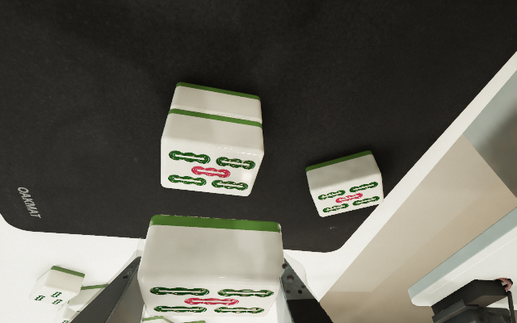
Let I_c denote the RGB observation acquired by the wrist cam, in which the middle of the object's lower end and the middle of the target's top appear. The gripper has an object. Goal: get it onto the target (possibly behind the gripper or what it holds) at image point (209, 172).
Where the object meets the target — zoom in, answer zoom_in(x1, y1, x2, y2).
zoom_in(110, 43, 390, 323)
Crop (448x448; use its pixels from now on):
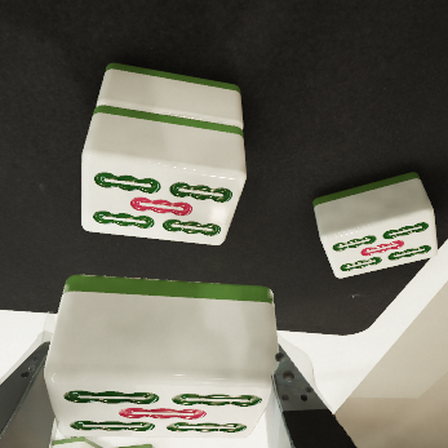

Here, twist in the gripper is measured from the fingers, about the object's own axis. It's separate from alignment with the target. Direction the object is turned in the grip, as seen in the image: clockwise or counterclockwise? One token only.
clockwise

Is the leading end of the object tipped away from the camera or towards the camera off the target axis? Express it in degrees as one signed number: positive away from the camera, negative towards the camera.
0.6

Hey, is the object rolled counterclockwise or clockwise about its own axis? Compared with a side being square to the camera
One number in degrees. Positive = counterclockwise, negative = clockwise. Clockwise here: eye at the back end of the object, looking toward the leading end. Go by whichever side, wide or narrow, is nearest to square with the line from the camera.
-2.3

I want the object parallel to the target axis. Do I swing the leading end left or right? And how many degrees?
0.1 degrees left

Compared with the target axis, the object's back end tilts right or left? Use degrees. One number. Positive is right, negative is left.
-0.1

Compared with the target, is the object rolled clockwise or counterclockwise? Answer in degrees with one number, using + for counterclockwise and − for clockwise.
4.5

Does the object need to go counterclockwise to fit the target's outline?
No
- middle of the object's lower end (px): (168, 317)
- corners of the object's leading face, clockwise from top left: (65, 271), (274, 284), (246, 352), (75, 345)
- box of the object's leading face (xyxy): [65, 271, 274, 352]
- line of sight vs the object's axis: 60.8 degrees
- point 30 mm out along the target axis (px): (151, 299)
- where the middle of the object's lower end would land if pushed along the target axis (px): (175, 206)
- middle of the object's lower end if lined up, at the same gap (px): (149, 317)
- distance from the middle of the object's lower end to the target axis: 4 mm
